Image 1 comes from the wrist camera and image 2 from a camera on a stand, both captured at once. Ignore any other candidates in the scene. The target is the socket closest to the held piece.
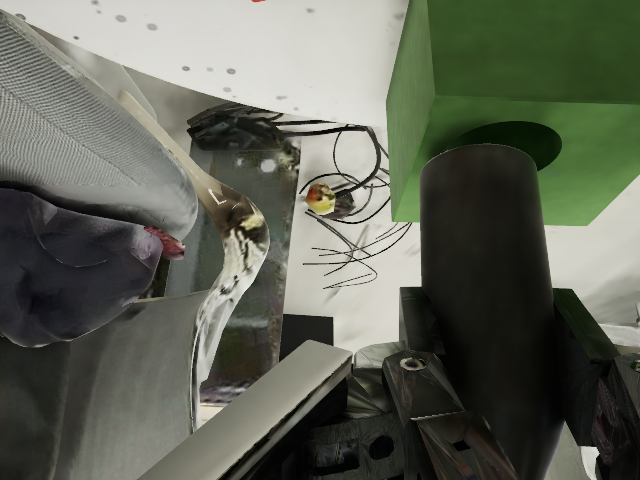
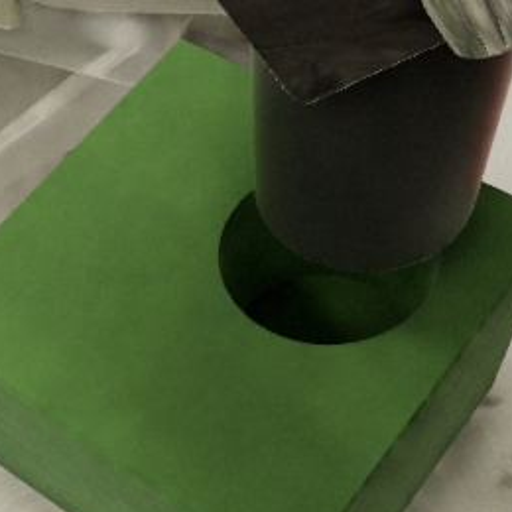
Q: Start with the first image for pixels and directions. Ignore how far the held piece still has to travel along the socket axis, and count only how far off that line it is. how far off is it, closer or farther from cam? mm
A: closer, 3 mm

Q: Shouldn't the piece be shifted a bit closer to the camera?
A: No

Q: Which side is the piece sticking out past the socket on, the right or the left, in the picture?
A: left

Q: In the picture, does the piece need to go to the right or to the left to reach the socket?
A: It needs to go to the right.

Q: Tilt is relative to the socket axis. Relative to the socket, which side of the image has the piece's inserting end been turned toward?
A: Right

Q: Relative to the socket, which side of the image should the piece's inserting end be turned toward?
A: Left
